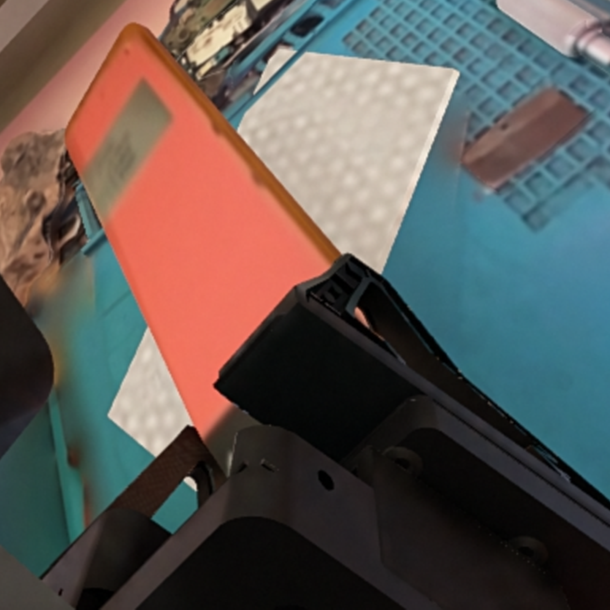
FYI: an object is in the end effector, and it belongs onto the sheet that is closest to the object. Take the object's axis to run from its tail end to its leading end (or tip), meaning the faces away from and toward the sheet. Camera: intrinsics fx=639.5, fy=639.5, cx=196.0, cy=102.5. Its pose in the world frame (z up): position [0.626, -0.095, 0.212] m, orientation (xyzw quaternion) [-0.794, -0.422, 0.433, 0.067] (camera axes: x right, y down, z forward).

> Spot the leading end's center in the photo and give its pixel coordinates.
[188, 226]
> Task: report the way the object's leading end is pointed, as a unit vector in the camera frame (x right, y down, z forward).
[0.69, 0.21, 0.69]
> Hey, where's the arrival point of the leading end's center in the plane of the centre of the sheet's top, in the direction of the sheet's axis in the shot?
[275, 275]
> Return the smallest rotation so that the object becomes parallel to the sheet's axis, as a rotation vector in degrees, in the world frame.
[-11, -12, 0]
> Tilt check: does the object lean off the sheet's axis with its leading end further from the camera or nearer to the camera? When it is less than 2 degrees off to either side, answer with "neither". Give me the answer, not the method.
further
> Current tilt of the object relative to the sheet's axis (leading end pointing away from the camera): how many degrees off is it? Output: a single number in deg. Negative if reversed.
5
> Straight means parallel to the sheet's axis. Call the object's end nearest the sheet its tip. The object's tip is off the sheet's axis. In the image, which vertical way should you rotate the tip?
Down
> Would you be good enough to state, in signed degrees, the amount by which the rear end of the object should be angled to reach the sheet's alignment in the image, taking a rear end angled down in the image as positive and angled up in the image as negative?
-16°
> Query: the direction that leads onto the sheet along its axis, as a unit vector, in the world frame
[0.00, 0.00, -1.00]
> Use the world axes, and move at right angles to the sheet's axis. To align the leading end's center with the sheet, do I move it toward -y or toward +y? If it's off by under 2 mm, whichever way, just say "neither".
+y
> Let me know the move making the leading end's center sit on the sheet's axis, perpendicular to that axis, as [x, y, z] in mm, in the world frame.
[-11.5, 2.8, 0.0]
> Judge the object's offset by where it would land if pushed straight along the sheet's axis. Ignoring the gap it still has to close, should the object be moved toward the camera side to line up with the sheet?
No
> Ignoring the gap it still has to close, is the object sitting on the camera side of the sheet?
Yes
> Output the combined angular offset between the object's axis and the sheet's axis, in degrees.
16
